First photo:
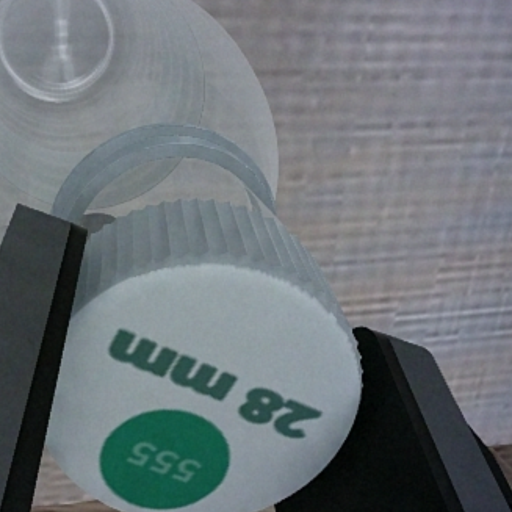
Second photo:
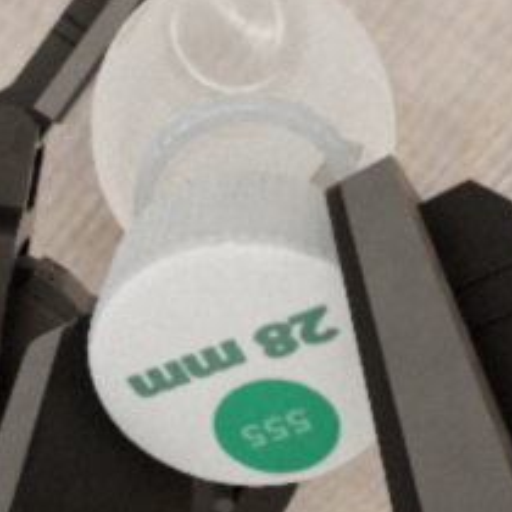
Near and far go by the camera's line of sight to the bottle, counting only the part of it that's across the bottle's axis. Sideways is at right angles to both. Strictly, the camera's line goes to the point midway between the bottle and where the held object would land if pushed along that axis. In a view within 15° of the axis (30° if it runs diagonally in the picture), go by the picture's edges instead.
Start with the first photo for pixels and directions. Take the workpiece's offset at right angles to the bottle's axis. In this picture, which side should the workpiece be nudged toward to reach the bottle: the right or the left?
It should be nudged toward the right.
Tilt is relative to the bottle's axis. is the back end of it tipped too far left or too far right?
left
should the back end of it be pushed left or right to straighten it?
right
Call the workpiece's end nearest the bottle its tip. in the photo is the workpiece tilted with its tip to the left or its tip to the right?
right
